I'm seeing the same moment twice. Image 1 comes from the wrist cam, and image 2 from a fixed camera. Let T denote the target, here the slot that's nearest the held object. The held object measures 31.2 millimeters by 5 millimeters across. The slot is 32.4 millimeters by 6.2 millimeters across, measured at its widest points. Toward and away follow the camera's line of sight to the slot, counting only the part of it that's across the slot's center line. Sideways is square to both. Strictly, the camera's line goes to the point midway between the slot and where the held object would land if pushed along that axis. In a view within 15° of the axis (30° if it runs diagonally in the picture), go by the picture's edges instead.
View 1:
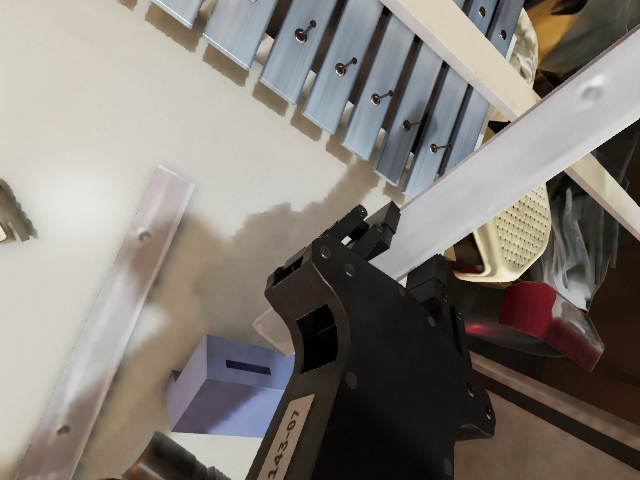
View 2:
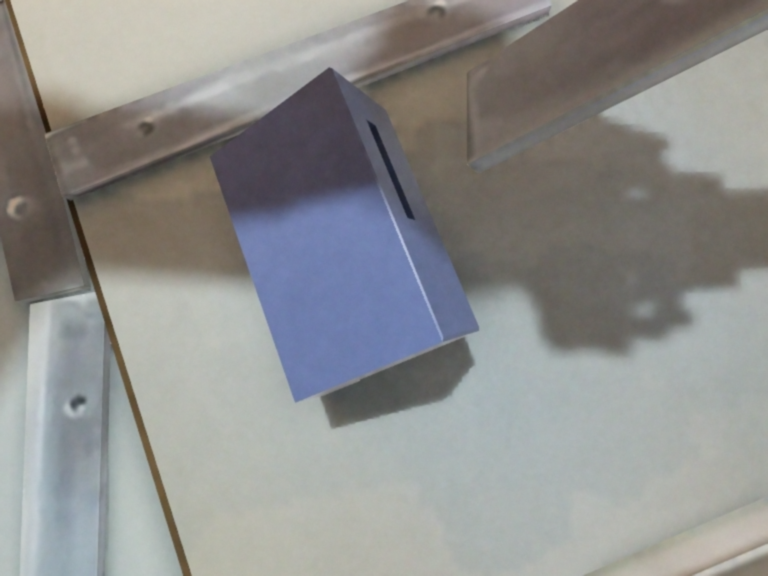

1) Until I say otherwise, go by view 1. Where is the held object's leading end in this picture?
(269, 340)
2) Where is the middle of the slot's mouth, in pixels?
(249, 367)
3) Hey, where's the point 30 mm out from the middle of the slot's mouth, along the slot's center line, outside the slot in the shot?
(272, 335)
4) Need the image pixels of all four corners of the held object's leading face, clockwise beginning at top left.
(252, 322), (287, 352), (285, 358), (249, 327)
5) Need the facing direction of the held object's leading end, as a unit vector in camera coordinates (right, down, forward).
[-0.70, 0.58, 0.41]
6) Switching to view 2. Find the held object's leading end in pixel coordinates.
(469, 123)
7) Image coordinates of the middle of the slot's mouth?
(390, 169)
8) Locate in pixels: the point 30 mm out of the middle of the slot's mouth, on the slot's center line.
(484, 113)
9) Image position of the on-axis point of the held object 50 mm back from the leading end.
(674, 6)
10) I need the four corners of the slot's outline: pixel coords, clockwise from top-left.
(365, 119), (375, 125), (415, 220), (407, 217)
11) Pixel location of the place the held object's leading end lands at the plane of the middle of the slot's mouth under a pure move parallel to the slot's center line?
(390, 170)
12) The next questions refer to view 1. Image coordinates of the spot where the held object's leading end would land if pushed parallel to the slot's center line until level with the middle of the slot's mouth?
(249, 368)
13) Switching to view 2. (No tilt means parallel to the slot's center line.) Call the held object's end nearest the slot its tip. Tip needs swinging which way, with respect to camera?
Toward the camera.
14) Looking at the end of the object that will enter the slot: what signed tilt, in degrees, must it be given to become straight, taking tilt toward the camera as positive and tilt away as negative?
17°
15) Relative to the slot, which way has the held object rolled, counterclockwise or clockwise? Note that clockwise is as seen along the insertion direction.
Clockwise
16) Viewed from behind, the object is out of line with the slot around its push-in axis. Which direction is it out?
Clockwise
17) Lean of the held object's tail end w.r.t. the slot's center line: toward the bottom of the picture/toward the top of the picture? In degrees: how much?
Down, 1 degree
